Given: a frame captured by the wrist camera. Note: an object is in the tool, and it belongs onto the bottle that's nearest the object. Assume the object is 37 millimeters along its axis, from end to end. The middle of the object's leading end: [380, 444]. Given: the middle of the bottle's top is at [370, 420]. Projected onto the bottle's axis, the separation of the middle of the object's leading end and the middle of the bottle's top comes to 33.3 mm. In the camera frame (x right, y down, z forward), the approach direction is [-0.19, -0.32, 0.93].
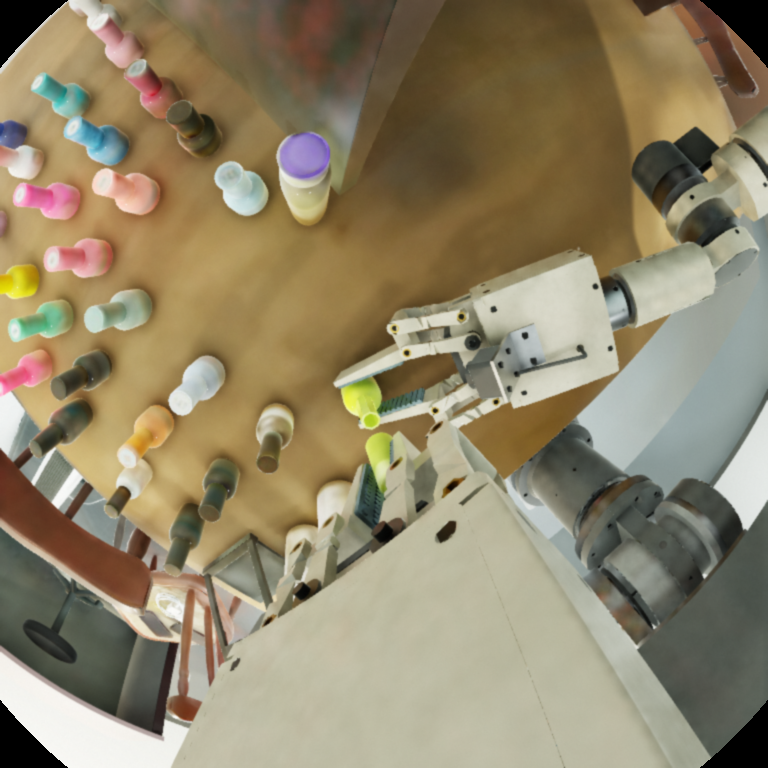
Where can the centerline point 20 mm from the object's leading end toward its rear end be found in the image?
[388, 464]
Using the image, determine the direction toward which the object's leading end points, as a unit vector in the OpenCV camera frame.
[-0.23, -0.36, 0.90]
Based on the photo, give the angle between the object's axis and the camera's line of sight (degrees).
34 degrees
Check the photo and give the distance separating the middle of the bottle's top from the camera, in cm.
22.3 cm
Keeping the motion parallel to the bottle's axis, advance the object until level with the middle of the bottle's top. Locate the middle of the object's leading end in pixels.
[370, 420]
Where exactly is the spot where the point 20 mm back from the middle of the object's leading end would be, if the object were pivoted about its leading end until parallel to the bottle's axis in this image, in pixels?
[386, 463]
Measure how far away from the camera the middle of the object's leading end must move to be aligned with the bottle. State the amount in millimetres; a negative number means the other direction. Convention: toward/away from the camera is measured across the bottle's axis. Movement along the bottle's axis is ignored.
0.3
